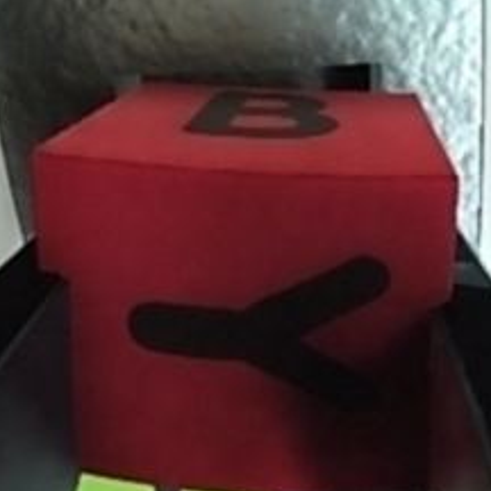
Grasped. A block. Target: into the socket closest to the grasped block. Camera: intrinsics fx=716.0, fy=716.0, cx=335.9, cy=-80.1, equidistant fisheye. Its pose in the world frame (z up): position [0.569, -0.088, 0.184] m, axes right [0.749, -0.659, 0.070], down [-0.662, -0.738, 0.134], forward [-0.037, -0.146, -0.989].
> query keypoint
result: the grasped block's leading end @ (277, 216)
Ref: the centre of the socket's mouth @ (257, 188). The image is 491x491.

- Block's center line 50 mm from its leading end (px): (240, 353)
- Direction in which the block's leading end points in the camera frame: [0.01, 0.05, 1.00]
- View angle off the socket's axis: 29.2 deg
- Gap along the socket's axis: 9.5 mm
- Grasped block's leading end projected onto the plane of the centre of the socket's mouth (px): (277, 192)
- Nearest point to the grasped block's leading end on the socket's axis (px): (255, 212)

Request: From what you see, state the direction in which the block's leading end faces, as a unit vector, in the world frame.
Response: [-0.06, -0.19, -0.98]

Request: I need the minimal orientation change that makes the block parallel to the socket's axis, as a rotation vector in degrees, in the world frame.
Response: [11, -4, 0]

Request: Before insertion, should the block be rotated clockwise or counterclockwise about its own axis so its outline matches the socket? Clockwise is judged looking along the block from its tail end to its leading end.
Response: Counterclockwise

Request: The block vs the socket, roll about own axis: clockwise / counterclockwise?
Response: Clockwise

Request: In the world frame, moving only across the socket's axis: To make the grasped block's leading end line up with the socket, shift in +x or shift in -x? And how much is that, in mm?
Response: -x, 2.4 mm

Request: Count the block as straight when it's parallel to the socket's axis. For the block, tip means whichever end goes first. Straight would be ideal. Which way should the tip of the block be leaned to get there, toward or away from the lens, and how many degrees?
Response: Toward the lens, 10.3°

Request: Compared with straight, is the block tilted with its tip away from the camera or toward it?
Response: It's tilted with its tip away from the camera.

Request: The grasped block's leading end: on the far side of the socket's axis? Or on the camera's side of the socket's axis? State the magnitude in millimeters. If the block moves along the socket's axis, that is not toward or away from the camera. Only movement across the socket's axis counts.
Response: Far side, 0.6 mm

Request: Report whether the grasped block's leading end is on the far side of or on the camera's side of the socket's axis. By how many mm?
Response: Far side, 0.6 mm

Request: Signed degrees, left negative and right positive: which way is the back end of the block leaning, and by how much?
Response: -5.4°

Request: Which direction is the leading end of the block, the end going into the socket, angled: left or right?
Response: right
